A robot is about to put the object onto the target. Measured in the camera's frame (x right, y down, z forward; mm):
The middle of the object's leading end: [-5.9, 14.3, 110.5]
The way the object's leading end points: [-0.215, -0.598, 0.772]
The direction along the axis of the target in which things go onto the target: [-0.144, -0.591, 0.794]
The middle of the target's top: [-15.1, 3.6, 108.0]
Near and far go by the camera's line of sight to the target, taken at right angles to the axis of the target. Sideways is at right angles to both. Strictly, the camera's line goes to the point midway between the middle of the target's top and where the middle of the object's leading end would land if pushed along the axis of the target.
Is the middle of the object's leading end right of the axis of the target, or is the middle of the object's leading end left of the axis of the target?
right
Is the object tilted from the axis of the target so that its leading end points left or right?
left
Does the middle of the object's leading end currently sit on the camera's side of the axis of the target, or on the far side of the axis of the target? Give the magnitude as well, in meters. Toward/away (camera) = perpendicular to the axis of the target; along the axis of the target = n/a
far side, 0.0103 m
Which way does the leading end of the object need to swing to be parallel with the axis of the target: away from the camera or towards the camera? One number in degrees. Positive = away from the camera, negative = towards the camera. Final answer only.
1
